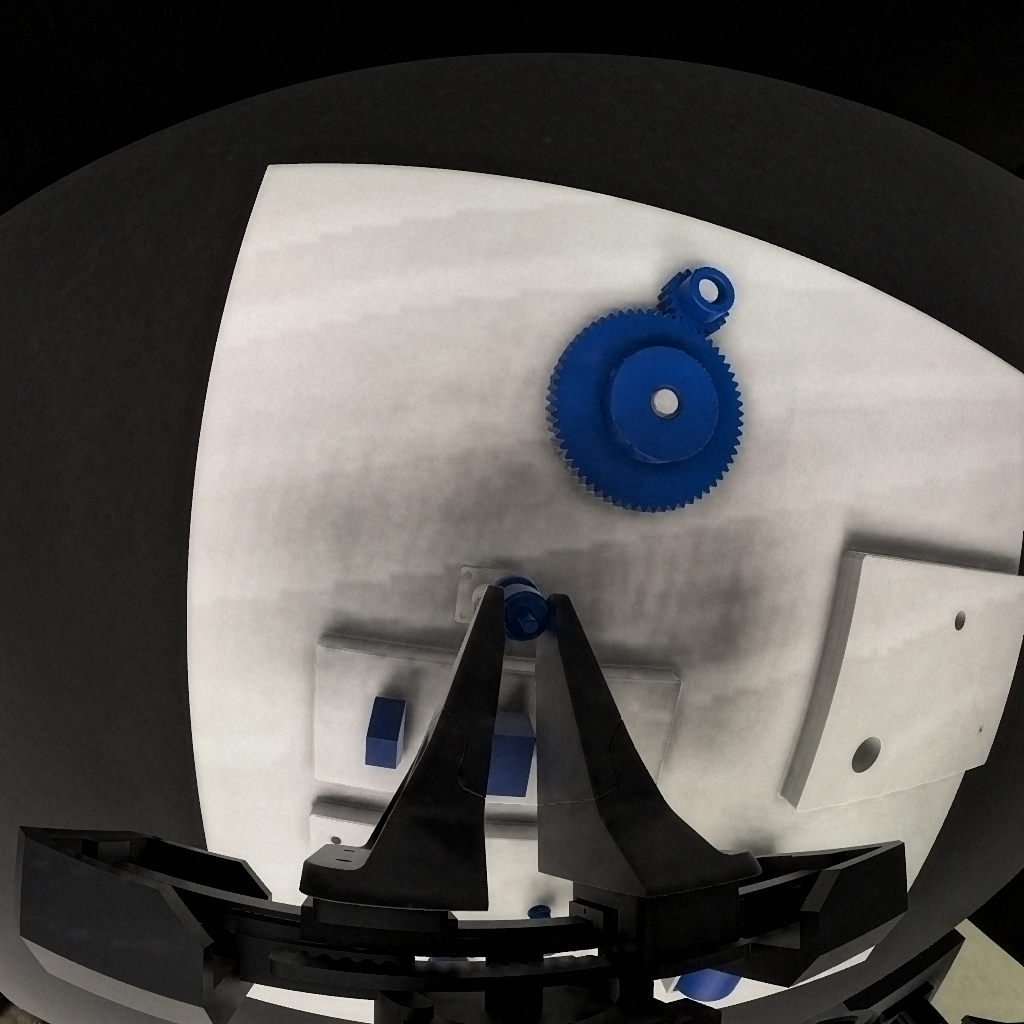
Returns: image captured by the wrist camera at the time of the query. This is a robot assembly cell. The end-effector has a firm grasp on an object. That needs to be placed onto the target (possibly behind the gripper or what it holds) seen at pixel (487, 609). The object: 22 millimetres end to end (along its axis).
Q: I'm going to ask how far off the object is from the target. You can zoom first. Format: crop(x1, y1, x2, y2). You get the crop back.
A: crop(440, 540, 570, 670)
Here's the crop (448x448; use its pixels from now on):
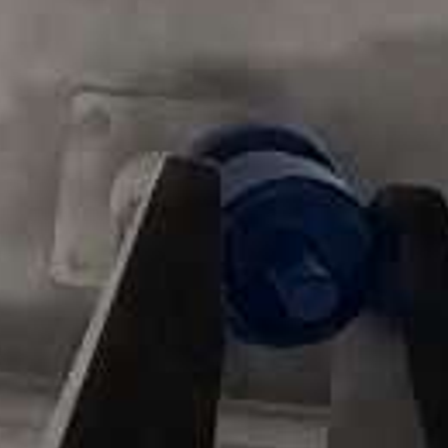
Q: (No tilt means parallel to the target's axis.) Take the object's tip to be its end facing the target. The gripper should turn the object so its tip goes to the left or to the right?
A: So the tip goes to the right.
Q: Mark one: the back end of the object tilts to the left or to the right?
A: right
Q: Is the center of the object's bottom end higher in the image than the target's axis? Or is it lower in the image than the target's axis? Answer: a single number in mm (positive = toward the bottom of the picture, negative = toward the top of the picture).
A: -3
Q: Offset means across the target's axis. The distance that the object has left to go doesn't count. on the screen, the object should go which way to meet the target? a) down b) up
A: a
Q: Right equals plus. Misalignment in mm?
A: 7 mm
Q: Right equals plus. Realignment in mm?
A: -7 mm
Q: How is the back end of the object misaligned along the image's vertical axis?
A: Tilted down
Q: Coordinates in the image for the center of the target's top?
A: (165, 238)
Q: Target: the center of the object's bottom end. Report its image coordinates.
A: (251, 205)
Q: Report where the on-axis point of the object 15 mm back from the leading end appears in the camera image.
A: (292, 268)
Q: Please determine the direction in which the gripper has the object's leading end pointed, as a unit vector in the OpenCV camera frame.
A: [-0.19, -0.13, 0.97]
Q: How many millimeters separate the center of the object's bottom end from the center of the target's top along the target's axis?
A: Unclear from nearly end-on: about 1 to 16 mm. A look from the side would settle it.
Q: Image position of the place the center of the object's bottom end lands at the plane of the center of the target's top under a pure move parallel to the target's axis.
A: (247, 195)
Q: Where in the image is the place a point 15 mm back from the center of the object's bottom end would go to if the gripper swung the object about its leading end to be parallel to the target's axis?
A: (270, 251)
